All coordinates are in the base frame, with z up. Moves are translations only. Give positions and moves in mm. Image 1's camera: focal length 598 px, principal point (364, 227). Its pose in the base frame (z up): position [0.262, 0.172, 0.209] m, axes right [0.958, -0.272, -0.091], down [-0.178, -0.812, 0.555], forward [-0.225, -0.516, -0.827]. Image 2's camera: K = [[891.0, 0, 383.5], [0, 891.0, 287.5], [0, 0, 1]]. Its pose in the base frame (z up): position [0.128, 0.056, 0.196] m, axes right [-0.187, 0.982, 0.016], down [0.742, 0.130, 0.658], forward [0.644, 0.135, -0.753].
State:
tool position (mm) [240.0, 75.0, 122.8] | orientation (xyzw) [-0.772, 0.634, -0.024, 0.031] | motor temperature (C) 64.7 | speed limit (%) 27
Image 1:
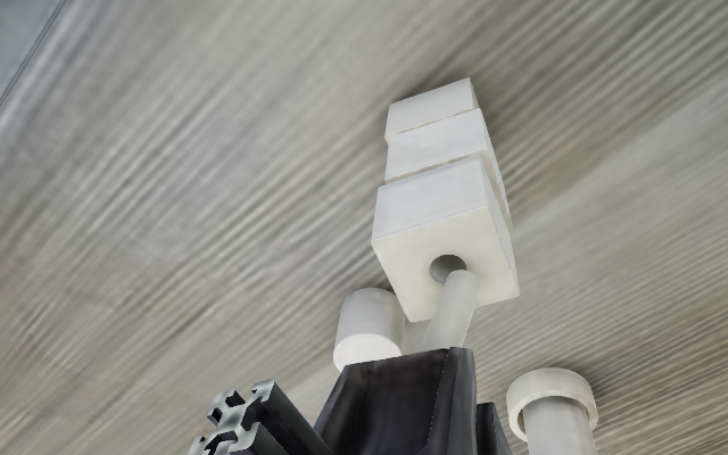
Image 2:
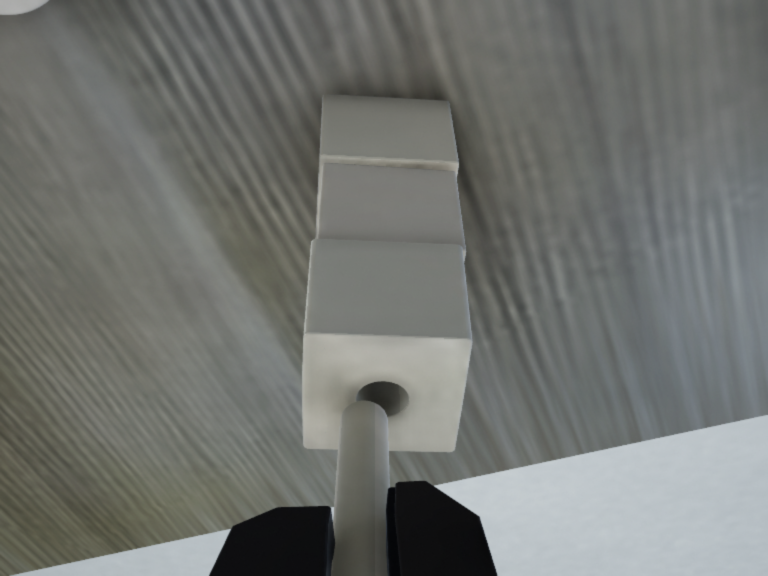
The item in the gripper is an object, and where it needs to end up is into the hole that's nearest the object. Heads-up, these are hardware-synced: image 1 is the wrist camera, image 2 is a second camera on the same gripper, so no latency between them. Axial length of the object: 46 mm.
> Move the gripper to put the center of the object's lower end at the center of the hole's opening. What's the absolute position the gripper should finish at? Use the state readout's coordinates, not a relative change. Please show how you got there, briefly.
Now at [240.0, 75.0, 122.8]
Move by [-3.6, 2.8, -2.1]
x: 240.0 - 3.6 = 236.4
y: 75.0 + 2.8 = 77.8
z: 122.8 - 2.1 = 120.7
Final answer: [236.4, 77.8, 120.7]

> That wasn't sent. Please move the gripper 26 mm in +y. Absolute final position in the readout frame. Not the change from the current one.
[240.0, 101.0, 122.8]
